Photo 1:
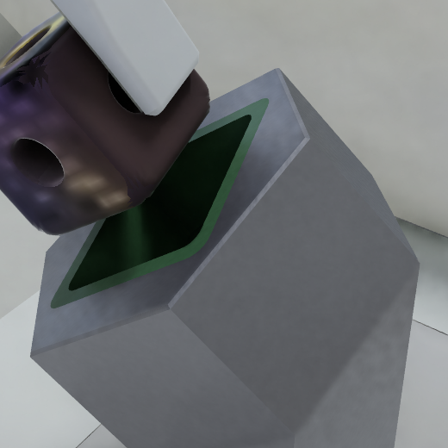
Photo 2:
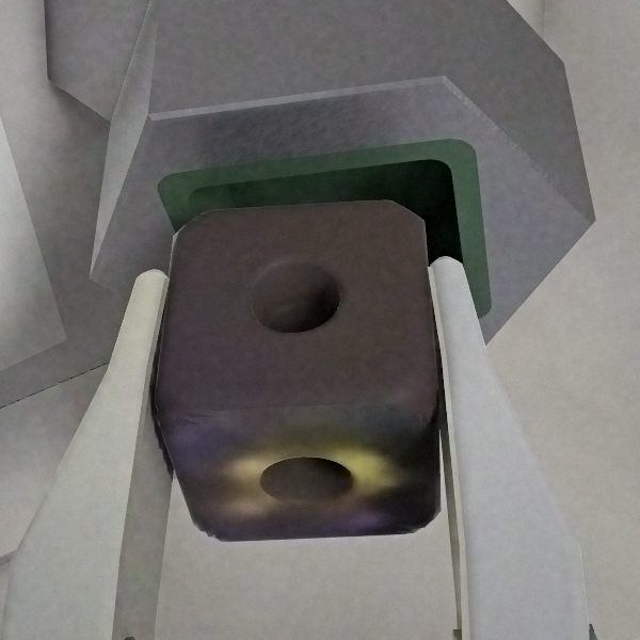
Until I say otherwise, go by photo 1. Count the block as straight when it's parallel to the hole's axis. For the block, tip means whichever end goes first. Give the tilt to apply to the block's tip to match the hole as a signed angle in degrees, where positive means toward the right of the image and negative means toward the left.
+3°
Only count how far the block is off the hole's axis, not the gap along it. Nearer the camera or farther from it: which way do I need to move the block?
Nearer the camera.
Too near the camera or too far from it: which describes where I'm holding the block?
Too far from it.
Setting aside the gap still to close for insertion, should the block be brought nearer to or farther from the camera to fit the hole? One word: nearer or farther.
nearer
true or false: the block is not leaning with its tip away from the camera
true
